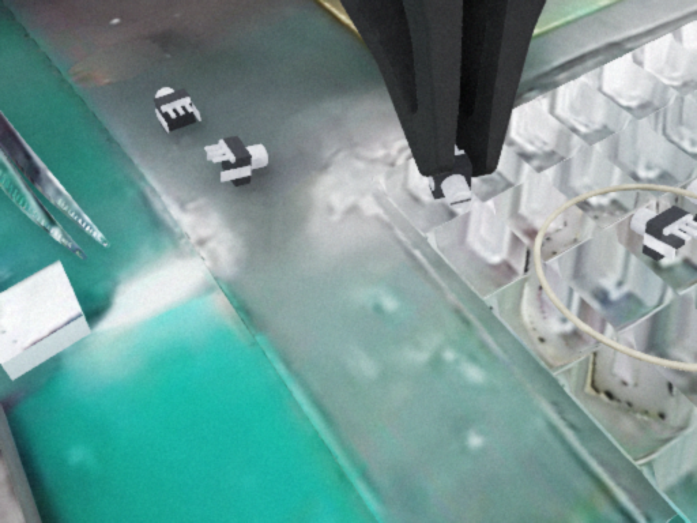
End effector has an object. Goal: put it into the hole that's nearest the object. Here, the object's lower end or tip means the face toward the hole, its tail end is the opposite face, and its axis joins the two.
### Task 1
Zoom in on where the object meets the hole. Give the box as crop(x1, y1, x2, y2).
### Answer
crop(320, 60, 580, 320)
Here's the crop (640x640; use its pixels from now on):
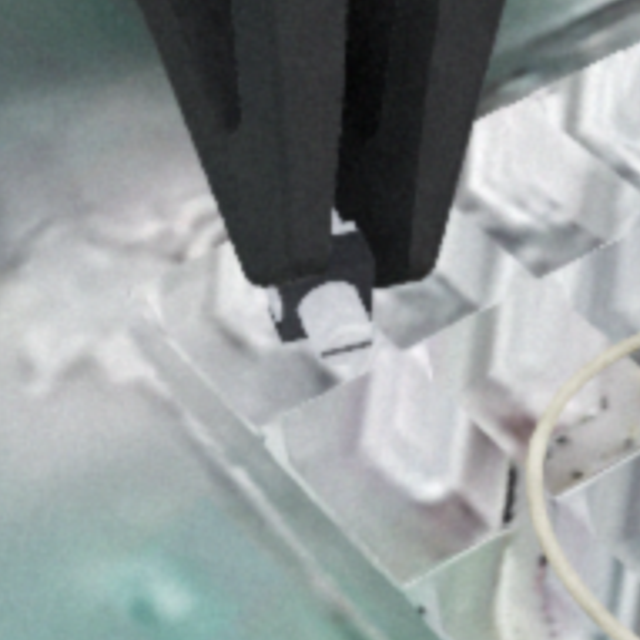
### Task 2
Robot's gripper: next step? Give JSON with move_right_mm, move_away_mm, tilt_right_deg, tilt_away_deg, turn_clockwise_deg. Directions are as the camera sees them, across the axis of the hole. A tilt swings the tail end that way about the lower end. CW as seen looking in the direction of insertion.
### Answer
{"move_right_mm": -5.8, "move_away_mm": 0.0, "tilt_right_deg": 3, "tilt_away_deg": 6, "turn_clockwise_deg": 0}
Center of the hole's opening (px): (263, 323)
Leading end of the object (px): (319, 317)
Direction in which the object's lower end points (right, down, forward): [0.08, 0.57, 0.82]
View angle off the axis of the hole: 46°
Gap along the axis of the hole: 1.6 mm
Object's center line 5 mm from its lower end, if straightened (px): (323, 282)
